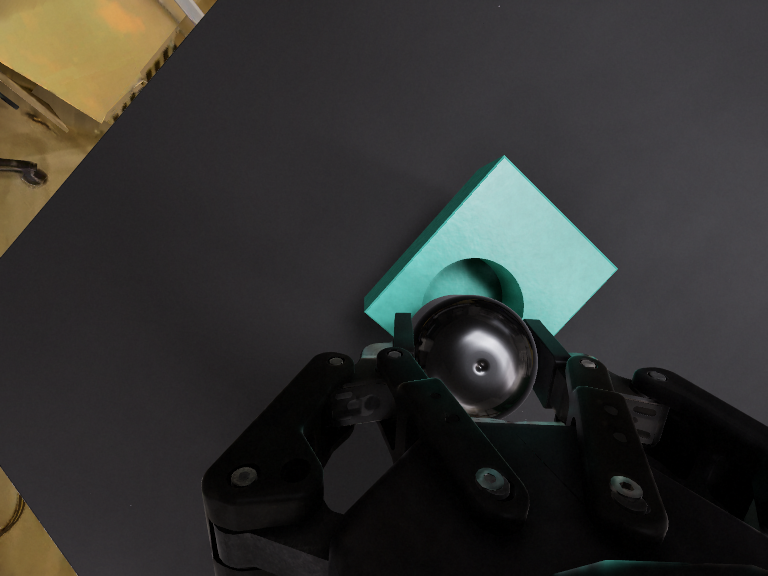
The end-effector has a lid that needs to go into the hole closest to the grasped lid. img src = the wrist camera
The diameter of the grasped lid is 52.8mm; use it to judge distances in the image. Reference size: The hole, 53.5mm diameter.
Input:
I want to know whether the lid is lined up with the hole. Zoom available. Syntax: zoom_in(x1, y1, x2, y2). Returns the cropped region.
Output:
zoom_in(300, 170, 610, 480)
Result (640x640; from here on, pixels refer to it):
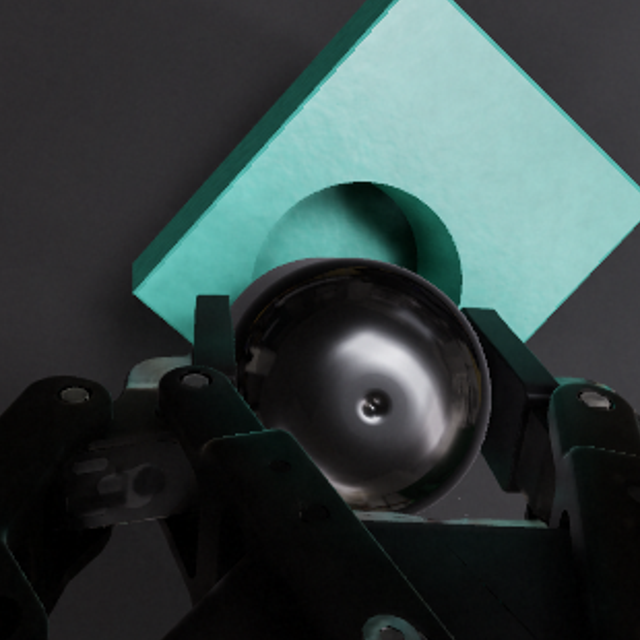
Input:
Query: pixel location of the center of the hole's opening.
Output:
[357, 288]
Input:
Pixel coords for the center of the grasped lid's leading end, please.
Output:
[322, 366]
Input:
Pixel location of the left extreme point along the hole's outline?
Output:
[250, 289]
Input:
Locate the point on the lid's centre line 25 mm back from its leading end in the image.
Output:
[342, 382]
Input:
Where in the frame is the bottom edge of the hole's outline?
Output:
[353, 391]
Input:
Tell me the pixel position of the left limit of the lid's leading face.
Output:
[213, 366]
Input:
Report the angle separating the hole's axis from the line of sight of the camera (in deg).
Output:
20°
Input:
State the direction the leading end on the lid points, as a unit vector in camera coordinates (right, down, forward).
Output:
[0.03, 0.03, 1.00]
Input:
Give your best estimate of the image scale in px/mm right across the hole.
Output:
3.9
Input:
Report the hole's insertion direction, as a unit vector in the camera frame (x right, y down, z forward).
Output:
[-0.05, -0.15, 0.99]
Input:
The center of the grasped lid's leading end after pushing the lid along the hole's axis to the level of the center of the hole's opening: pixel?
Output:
[314, 356]
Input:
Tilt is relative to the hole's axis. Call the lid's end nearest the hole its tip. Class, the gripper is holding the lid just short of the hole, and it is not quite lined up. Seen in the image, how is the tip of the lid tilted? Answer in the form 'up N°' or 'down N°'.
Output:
down 10°
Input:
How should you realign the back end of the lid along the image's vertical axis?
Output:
Tilt it down
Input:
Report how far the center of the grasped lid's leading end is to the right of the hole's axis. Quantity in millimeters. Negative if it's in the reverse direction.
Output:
-10.2
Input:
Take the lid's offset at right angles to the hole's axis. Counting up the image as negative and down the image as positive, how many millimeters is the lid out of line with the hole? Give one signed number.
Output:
+17.3 mm
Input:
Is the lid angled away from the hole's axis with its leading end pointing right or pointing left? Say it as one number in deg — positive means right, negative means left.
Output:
4
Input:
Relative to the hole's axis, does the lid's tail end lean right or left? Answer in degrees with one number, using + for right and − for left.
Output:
-4
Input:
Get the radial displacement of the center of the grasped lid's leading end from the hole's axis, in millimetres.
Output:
20.1 mm
